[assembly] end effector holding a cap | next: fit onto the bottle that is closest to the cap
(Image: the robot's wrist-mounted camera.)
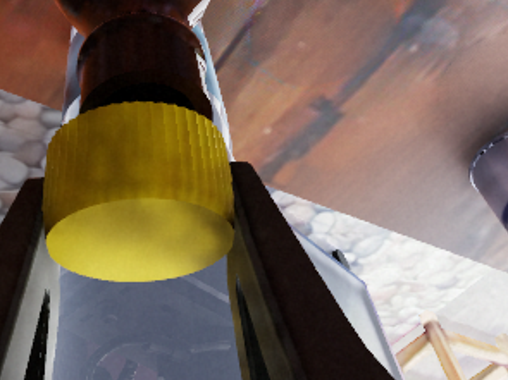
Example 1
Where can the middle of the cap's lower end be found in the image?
(136, 153)
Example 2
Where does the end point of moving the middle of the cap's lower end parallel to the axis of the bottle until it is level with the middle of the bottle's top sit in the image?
(134, 124)
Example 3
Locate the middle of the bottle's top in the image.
(145, 121)
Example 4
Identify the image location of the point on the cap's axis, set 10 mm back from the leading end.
(139, 215)
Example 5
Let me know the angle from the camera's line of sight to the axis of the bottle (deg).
48°
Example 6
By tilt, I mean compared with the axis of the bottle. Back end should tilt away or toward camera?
toward
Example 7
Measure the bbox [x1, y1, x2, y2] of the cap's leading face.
[47, 101, 225, 196]
